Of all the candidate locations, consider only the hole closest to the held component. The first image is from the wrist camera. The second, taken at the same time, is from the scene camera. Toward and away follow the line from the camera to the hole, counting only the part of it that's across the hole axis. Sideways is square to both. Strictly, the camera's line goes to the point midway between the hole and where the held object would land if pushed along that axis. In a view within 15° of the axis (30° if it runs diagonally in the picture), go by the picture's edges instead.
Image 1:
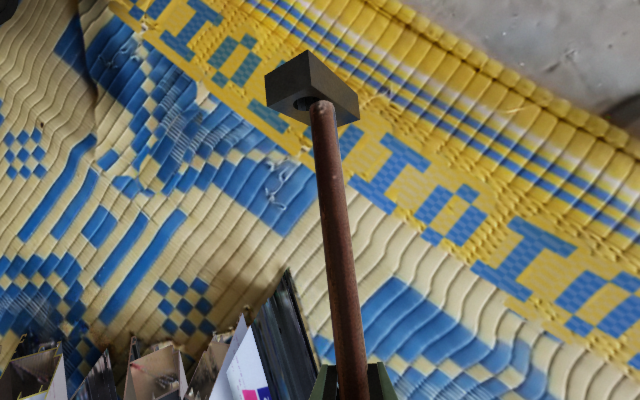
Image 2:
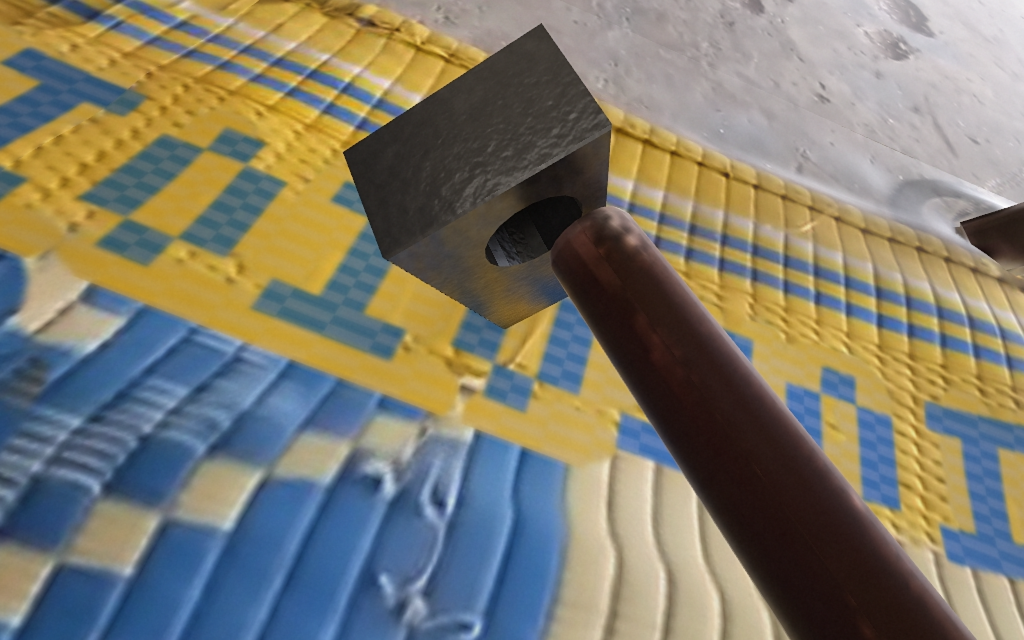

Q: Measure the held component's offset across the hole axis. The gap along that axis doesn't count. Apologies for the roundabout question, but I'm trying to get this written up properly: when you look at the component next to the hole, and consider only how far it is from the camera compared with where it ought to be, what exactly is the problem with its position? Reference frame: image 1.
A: It's too close to the camera
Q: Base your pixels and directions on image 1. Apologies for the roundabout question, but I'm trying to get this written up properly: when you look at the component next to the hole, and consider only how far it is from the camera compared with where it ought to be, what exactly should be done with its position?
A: Move it farther from the camera
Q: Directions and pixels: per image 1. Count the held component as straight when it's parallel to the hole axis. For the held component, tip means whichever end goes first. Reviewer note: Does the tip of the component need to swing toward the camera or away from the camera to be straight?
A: The tip needs to swing 6° toward the camera.
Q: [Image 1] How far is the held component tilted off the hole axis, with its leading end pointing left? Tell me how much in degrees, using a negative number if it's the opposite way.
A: 1
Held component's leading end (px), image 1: [321, 107]
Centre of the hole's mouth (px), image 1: [307, 104]
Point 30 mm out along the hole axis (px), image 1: [311, 137]
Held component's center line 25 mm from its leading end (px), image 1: [324, 134]
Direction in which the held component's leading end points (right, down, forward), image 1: [-0.11, -0.98, 0.18]
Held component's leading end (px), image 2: [585, 238]
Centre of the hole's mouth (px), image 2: [534, 235]
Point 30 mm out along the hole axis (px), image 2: [594, 346]
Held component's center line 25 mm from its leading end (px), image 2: [645, 322]
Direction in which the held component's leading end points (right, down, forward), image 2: [-0.45, -0.82, 0.35]
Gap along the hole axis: 5.2 mm
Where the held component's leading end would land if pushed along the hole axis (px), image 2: [575, 221]
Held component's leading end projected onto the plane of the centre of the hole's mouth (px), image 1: [320, 101]
